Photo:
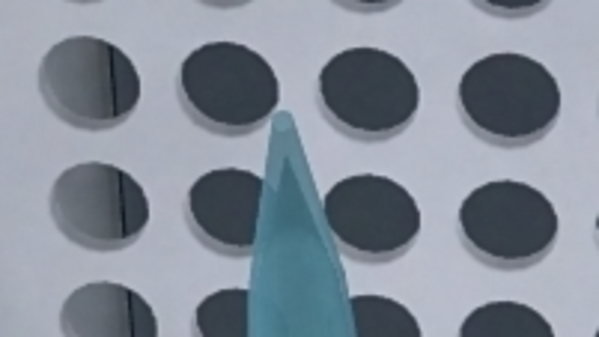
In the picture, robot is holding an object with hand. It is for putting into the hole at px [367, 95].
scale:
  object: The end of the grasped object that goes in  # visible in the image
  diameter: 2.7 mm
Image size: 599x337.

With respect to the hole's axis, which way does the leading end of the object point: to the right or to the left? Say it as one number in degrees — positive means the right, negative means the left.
-8
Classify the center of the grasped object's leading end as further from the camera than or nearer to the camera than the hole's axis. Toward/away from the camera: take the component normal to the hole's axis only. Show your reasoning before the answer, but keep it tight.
Leading end at [282, 120], hole at [367, 95]
Gap along the axis ≈ 3.8 mm
Pushed straight in, it lands at [290, 98]
Its miss has a component of 26.4 px further from the camera
Scale that way ≈ 11.98 px/mm
Offset = 26.4 / 11.98 = 2.2 mm
Final answer: Further
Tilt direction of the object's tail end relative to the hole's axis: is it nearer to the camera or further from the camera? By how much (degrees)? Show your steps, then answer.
If it were straight, the object would be seen about 28° from end-on
It's seen about 19° from end-on
Its tail end leans 28 - 19 = 9° nearer to the camera, so its leading end points further from the camera
Final answer: 9° nearer
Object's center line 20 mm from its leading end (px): [291, 219]
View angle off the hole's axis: 27°
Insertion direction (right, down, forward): [0.11, -0.52, 0.85]
